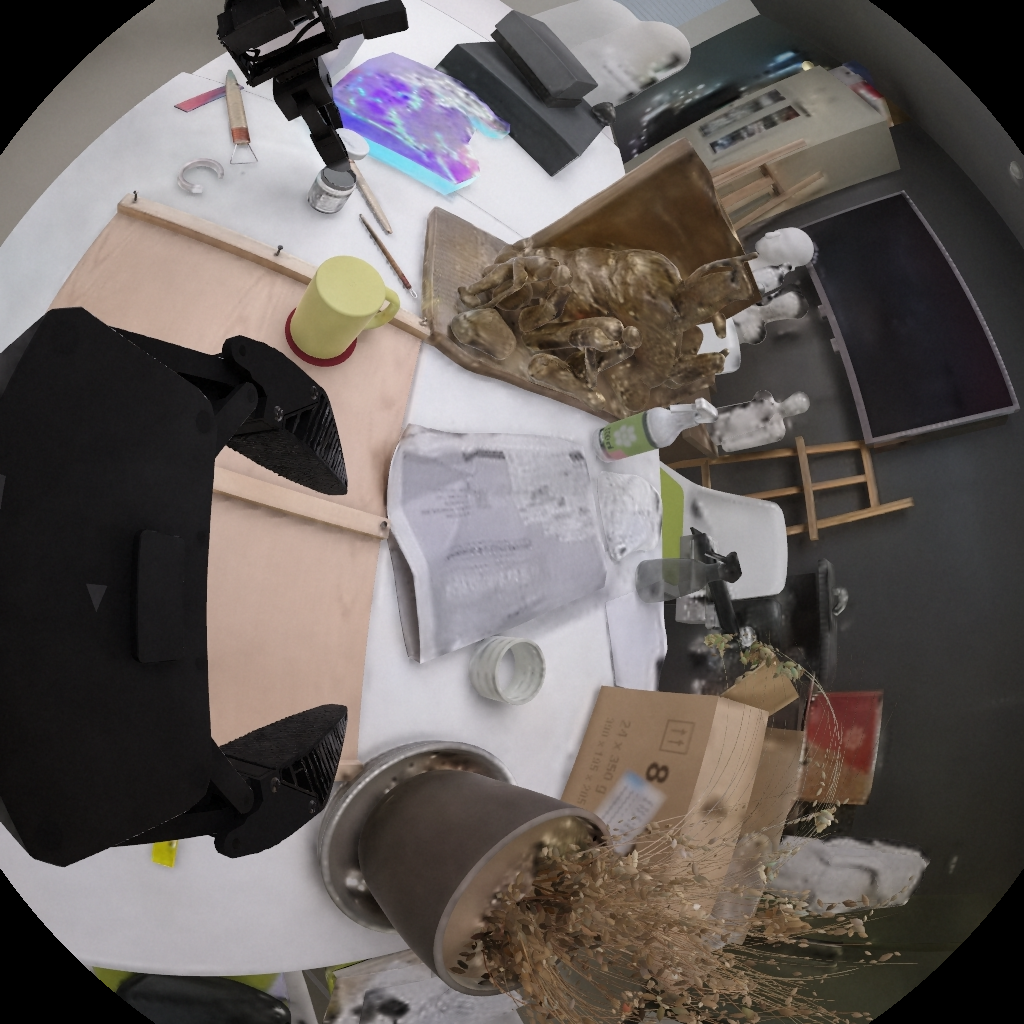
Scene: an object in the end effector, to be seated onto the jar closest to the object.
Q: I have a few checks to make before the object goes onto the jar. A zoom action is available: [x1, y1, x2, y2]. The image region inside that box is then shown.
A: [290, 100, 390, 200]
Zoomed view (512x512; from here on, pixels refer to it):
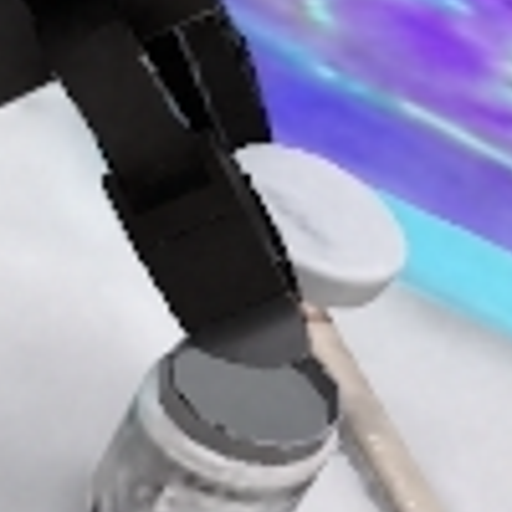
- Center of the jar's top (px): (257, 383)
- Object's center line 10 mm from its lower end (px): (315, 212)
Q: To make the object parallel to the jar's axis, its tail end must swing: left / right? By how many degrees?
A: Left, 7°
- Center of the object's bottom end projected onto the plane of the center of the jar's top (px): (238, 328)
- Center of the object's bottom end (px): (293, 238)
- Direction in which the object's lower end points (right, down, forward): [-0.75, 0.20, 0.63]
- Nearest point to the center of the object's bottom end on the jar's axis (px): (313, 293)
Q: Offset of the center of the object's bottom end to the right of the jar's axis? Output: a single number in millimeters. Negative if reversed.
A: -12.9
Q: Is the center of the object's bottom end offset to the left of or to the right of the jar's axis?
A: Left
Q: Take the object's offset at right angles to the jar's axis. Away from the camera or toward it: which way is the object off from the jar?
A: away
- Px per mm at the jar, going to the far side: 2.2
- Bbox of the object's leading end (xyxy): [197, 170, 386, 309]
